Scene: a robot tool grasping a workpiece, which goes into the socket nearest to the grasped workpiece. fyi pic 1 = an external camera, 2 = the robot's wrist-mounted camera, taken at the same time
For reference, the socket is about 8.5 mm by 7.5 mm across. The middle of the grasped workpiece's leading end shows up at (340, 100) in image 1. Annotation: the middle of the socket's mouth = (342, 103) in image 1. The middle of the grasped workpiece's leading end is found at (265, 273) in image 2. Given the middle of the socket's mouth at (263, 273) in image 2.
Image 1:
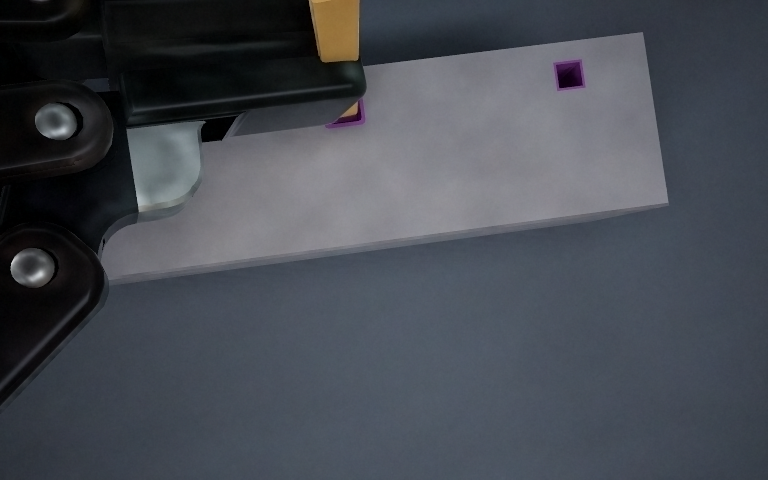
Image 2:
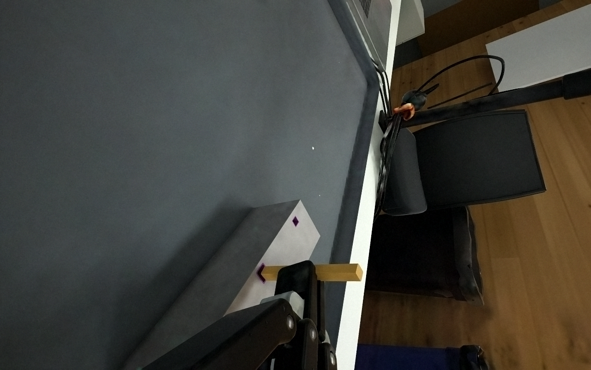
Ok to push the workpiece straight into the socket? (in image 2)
No. Twist the workpiece 5° clockwise, as seen from its back end. Then push it straight in.

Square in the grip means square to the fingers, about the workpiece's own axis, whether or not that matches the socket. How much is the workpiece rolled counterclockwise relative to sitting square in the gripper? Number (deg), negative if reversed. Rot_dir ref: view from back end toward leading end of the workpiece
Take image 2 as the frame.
0

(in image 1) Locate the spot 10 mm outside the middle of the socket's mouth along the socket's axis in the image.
(341, 91)

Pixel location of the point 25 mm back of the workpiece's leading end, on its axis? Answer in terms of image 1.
(338, 65)

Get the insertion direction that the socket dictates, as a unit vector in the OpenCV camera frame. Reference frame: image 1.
[-0.03, 0.04, 1.00]

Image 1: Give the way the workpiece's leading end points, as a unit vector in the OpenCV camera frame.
[-0.04, 0.04, 1.00]

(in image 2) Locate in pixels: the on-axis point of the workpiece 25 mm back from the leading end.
(298, 273)

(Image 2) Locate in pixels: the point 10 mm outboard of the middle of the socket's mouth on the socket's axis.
(275, 273)

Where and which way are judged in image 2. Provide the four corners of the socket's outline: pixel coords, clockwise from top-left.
(262, 263), (269, 273), (263, 282), (257, 273)

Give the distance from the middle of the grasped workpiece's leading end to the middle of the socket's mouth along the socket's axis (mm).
2.2

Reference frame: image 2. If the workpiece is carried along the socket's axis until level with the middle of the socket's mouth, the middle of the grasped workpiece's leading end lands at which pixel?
(263, 273)

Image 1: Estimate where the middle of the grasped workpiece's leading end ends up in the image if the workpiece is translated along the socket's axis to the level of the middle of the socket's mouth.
(341, 103)
